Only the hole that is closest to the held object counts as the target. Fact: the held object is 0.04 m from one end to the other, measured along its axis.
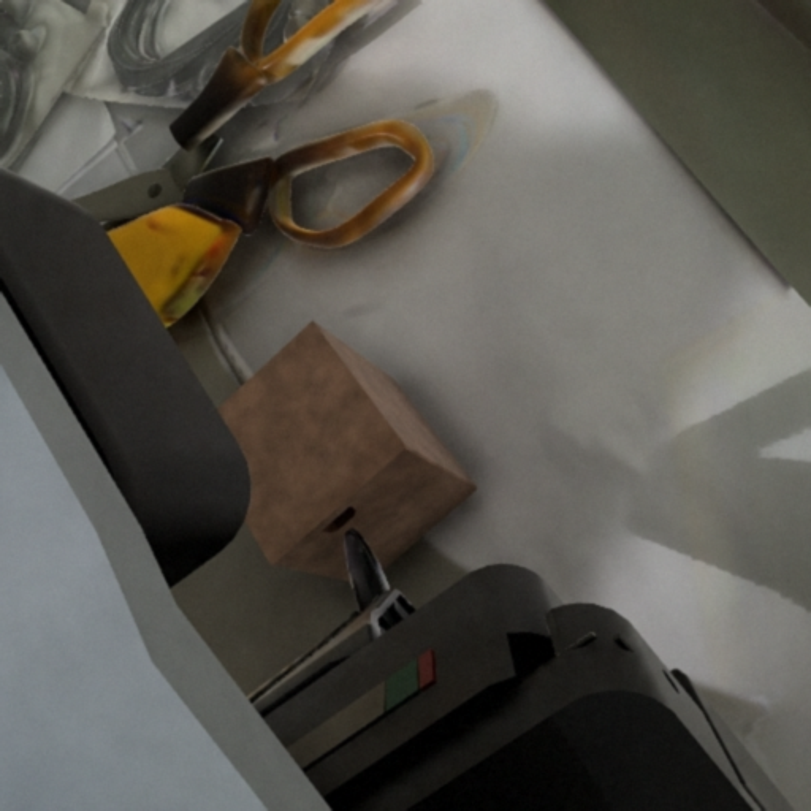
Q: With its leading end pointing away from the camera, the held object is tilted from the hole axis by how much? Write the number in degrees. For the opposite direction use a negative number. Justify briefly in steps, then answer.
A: Leading end at [353, 533]
10 mm back along its center line: [366, 569]
If it were straight, that would be at [376, 568]
The difference has a component of 3.3 px towards the camera
At about 1.66 px/mm, that's 3.3 / 1.66 = 2.0 mm
Its rear end leans asin(2.0 / 10) = 12° that way, so its leading end points away from the camera
Final answer: 12

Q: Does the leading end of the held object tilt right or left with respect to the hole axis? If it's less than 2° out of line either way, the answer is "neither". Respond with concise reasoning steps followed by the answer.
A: Leading end at [353, 533]
10 mm back along its center line: [366, 569]
If it were straight, that would be at [376, 568]
The difference has a component of 9.2 px left
At about 4.69 px/mm, that's 9.2 / 4.69 = 2.0 mm
Its rear end leans asin(2.0 / 10) = 12° that way, so its leading end points right
Final answer: Right

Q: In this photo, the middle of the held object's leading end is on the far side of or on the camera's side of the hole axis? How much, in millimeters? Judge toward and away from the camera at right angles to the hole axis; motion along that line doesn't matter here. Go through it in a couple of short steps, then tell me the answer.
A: Leading end at [353, 533], hole at [340, 520]
Gap along the axis ≈ 2.7 mm
Pushed straight in, it lands at [347, 523]
Its miss has a component of 5.8 px away from the camera
Scale that way ≈ 1.86 px/mm
Offset = 5.8 / 1.86 = 3.1 mm
Final answer: Far side, 3.1 mm

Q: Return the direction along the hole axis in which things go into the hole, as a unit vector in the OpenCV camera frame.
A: [-0.54, -0.70, 0.47]

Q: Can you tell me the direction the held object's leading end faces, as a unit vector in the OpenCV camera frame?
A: [-0.32, -0.69, 0.65]
